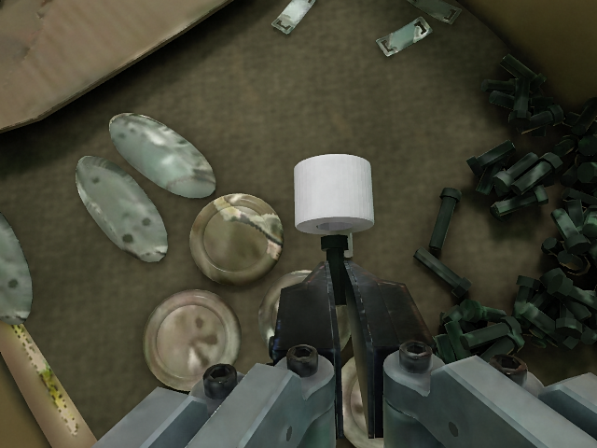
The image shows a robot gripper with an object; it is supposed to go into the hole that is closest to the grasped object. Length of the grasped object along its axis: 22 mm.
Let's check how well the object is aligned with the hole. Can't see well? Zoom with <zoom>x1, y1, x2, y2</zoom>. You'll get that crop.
<zoom>280, 200, 400, 320</zoom>
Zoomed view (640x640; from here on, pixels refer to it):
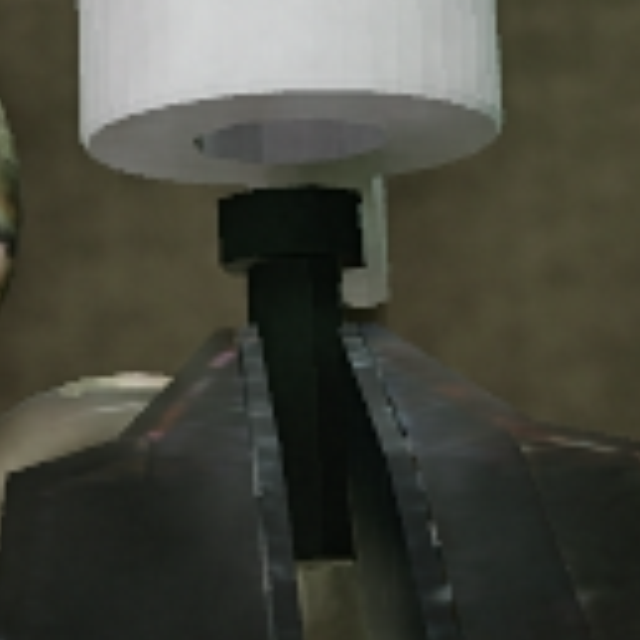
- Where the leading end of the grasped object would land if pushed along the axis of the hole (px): x=288, y=151
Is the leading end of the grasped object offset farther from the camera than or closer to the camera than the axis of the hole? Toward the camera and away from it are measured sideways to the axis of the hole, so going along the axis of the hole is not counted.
Farther
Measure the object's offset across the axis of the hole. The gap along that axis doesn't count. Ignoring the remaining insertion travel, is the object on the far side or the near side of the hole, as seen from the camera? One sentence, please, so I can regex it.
It is on the far side.
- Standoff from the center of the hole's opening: 3 mm
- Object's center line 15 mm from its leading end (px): x=303, y=449
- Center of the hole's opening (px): x=290, y=142
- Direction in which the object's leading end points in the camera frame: [-0.03, -0.97, 0.23]
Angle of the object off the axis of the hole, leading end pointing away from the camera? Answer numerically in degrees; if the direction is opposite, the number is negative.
0
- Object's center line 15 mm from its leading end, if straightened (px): x=300, y=449
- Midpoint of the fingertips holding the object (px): x=294, y=360
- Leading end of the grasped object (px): x=290, y=200
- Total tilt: 1 deg
